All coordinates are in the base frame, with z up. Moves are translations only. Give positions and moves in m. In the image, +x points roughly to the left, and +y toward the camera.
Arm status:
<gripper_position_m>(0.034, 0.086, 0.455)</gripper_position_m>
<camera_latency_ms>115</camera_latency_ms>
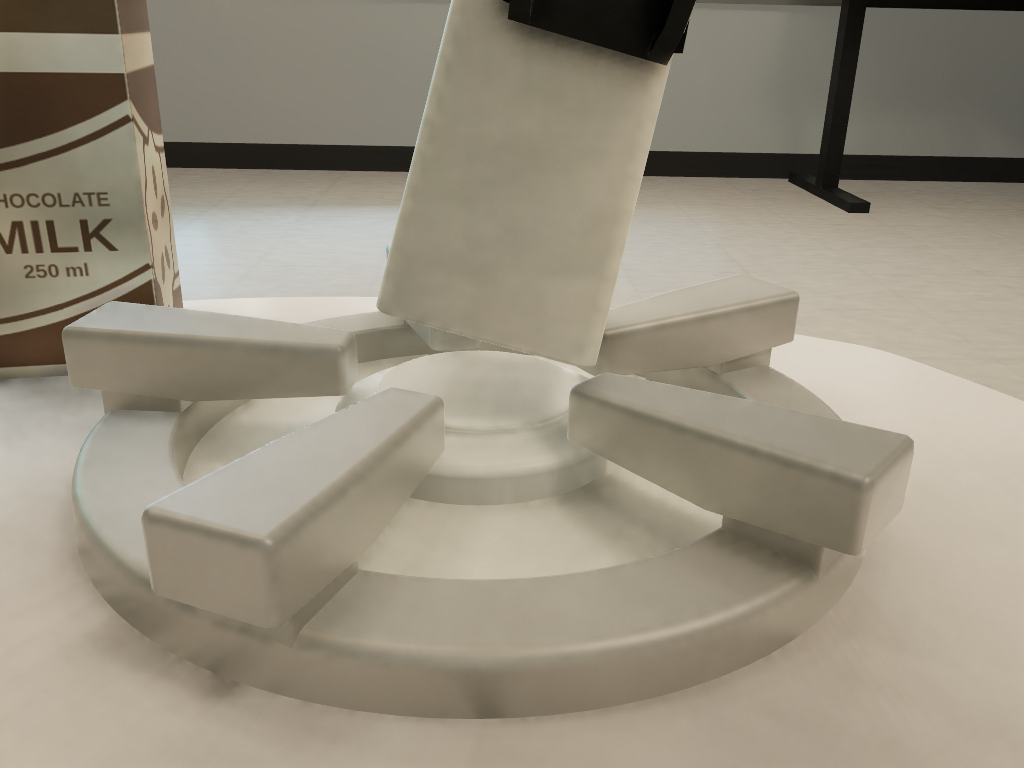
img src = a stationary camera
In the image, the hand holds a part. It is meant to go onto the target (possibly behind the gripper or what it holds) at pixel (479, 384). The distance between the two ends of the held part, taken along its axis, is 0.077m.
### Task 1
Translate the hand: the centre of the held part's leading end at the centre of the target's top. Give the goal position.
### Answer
(0.037, 0.085, 0.440)
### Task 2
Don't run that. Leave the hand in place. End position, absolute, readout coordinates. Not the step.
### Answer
(0.034, 0.086, 0.455)
